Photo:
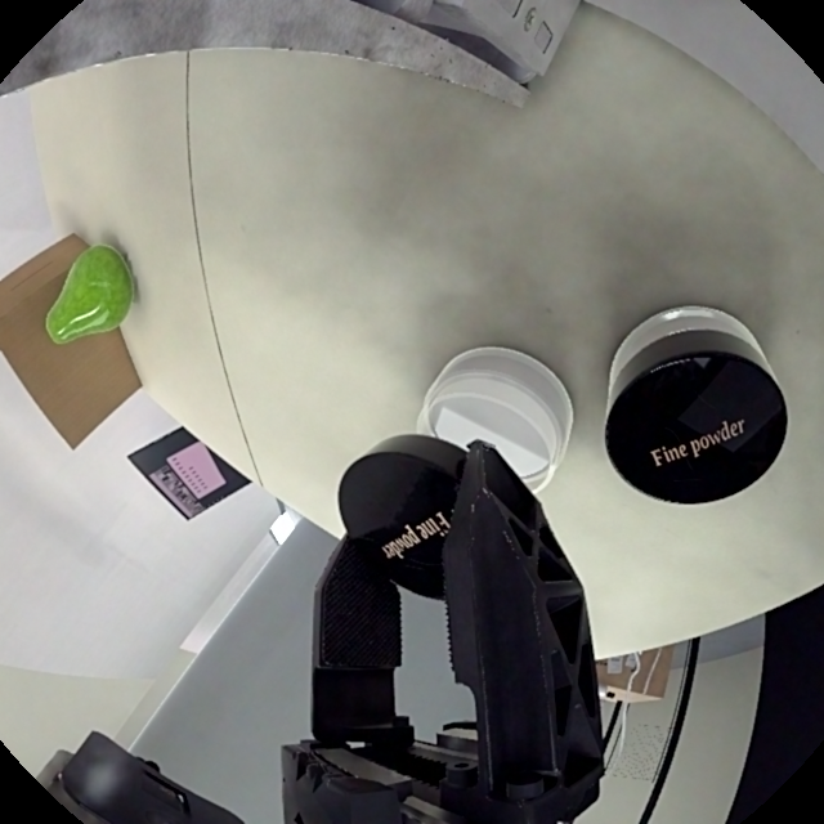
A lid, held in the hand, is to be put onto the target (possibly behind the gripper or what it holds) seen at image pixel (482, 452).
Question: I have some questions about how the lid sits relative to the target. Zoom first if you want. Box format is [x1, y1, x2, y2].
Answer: [320, 290, 630, 600]
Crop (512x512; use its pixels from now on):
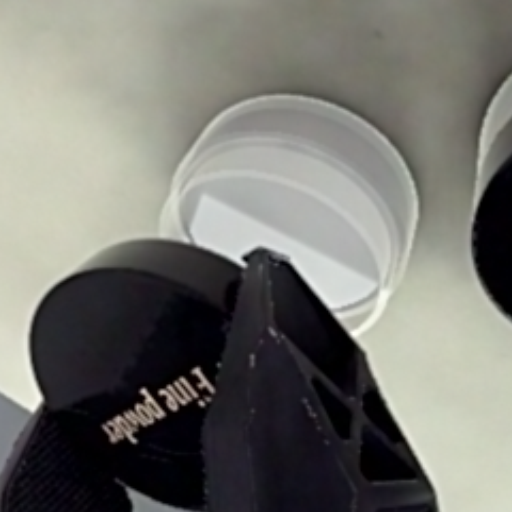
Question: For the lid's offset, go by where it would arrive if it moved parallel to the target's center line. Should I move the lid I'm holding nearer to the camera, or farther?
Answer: I should move it nearer.
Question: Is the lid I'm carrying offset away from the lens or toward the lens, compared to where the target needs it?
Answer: It's offset away from the lens.
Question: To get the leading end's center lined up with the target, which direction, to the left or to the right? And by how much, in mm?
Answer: Right, 5 mm
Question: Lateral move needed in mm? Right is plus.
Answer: 5 mm
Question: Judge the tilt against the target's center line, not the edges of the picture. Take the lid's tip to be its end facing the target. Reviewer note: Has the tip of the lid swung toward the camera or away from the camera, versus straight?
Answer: The tip has swung 17° away from the camera.
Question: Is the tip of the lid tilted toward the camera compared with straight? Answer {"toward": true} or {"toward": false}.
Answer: {"toward": false}
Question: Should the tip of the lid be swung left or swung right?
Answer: It should be swung left.
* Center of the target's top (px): [268, 268]
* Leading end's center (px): [184, 370]
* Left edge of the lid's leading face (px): [66, 294]
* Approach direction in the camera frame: [0.46, -0.63, 0.63]
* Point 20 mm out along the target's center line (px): [229, 347]
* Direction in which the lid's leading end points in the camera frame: [0.48, -0.37, 0.79]
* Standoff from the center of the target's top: 26 mm
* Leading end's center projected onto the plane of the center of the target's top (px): [240, 266]
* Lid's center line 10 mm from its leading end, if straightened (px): [159, 415]
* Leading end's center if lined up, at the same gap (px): [215, 375]
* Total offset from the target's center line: 6 mm
